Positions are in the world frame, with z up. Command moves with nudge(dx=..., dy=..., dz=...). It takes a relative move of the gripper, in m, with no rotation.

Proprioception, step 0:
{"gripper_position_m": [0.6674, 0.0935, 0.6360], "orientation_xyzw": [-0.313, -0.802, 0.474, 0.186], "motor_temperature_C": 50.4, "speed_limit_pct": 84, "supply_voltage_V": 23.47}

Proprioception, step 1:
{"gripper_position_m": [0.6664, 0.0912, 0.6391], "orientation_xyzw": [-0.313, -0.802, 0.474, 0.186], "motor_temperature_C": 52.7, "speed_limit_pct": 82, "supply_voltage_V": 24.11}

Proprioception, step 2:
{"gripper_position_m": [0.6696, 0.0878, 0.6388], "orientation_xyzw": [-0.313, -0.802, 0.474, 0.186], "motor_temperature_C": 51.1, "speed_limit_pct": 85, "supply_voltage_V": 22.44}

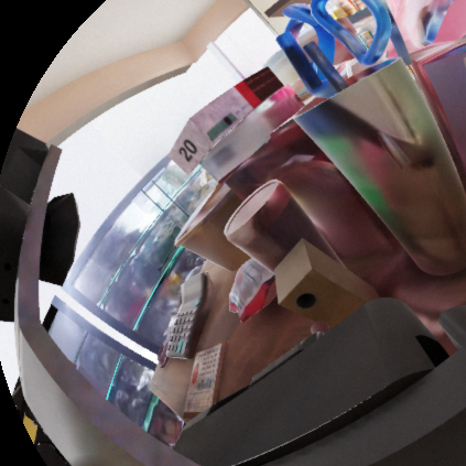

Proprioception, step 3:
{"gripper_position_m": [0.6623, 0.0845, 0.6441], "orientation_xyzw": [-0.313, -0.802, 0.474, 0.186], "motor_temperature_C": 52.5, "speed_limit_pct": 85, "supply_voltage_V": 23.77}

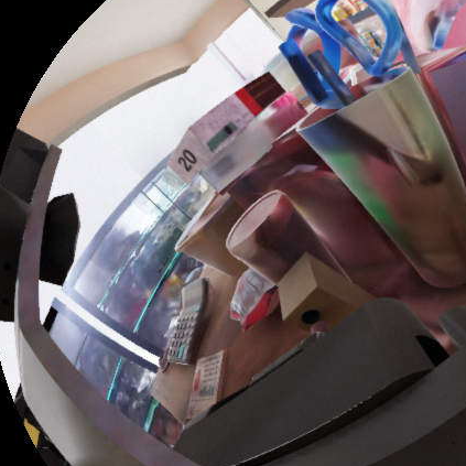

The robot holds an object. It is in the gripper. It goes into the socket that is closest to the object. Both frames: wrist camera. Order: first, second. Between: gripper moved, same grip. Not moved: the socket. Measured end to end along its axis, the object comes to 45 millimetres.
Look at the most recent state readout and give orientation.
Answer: [-0.313, -0.802, 0.474, 0.186]
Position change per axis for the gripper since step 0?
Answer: [-0.0051, -0.0090, 0.0081]
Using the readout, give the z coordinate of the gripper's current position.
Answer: 0.6441
